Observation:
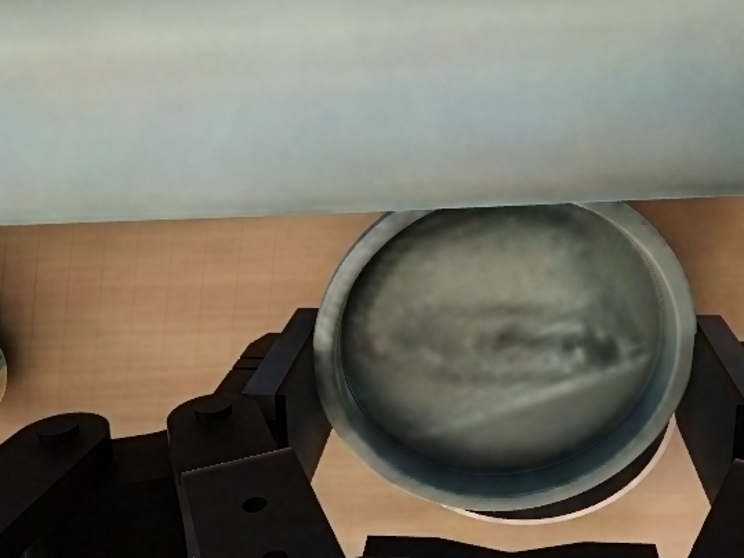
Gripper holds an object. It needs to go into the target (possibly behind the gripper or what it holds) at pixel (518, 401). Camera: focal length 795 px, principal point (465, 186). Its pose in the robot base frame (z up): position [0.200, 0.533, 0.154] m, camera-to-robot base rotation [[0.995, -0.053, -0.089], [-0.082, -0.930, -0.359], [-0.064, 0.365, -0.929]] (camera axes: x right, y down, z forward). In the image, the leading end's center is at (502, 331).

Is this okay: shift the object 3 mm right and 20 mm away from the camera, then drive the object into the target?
Not yet. Tilt the object's back end 7° left, pivoting on its leading end. Then make that move, and guide it straight in.
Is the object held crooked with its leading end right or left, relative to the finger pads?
Left
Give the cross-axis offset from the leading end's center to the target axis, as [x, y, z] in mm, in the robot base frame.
[1.8, -19.9, 0.0]
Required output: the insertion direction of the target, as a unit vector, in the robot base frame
[0.00, 0.00, -1.00]
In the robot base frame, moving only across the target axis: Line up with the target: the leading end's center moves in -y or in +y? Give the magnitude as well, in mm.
20 mm -y
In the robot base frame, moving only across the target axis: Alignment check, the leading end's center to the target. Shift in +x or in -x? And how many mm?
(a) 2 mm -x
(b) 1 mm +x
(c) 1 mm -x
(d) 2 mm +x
d
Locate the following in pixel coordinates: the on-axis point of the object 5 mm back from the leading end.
(505, 346)
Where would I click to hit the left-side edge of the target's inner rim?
(367, 396)
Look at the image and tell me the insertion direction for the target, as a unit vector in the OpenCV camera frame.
[0.06, -0.36, 0.93]
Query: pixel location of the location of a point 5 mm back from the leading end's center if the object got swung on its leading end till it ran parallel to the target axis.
(501, 347)
